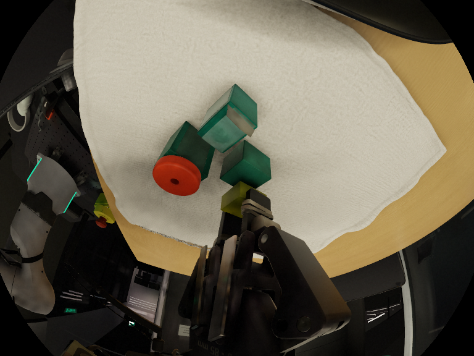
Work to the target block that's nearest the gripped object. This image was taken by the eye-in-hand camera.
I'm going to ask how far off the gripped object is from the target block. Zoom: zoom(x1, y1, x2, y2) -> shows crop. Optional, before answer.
zoom(200, 140, 300, 240)
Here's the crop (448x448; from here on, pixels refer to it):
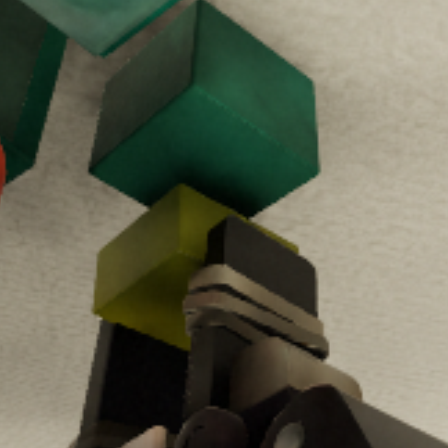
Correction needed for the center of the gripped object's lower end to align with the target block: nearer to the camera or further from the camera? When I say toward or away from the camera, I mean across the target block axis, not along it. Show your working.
Leading end at (197, 248), target block at (202, 174)
Gap along the axis ≈ 5.9 mm
Pushed straight on, it lands at (199, 223)
Its miss has a component of 49.4 px further from the camera
Scale that way ≈ 3.34 px/mm
Offset = 49.4 / 3.34 = 14.8 mm
Answer: Nearer
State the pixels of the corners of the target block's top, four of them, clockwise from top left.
(84, 174), (192, 84), (323, 174), (210, 246)
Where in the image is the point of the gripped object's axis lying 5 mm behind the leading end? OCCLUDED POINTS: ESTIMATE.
(197, 269)
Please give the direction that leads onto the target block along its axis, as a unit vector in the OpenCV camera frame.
[0.08, -0.75, 0.66]
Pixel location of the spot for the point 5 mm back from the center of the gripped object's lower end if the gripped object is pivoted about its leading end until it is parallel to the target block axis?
(196, 269)
